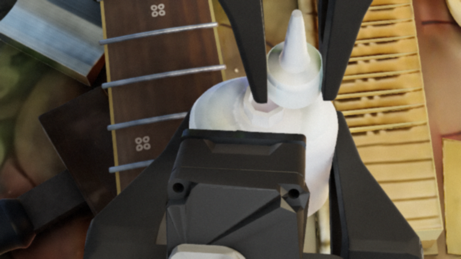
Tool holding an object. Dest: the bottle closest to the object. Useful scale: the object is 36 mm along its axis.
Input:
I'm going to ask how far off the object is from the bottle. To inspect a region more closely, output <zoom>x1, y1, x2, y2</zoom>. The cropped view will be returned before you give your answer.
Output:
<zoom>210, 0, 380, 170</zoom>
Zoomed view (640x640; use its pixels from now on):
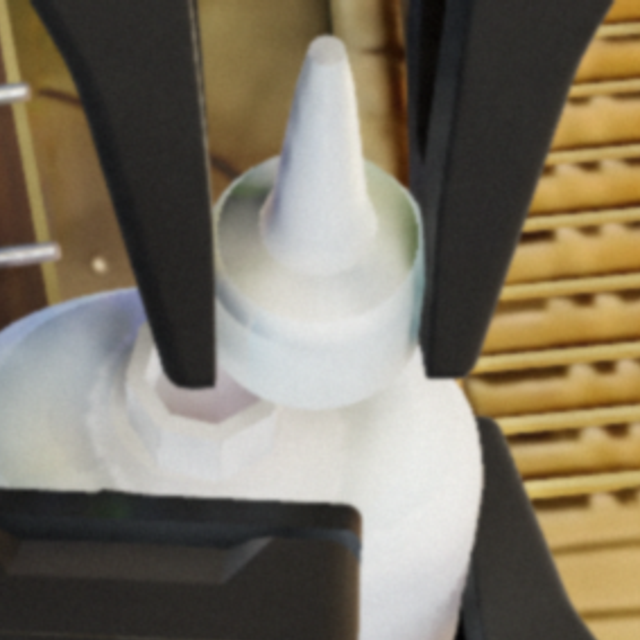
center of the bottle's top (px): (206,368)
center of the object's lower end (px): (313,312)
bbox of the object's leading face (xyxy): [203, 217, 423, 409]
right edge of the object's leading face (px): (423,313)
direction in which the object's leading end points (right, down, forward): [0.04, 0.43, 0.90]
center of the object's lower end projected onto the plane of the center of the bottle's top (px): (312,334)
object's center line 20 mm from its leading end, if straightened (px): (320,190)

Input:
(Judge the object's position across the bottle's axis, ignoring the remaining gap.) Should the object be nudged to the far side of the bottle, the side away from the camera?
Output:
No

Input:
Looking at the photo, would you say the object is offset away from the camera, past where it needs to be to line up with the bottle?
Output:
Yes

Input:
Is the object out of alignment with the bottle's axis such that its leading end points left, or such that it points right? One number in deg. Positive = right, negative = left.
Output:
0

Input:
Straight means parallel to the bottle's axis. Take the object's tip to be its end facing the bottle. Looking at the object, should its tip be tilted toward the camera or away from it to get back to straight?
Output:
away

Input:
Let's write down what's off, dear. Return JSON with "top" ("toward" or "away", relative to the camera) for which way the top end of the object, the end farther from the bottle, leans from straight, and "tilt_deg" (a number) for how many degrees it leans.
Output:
{"top": "away", "tilt_deg": 4}
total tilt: 4°
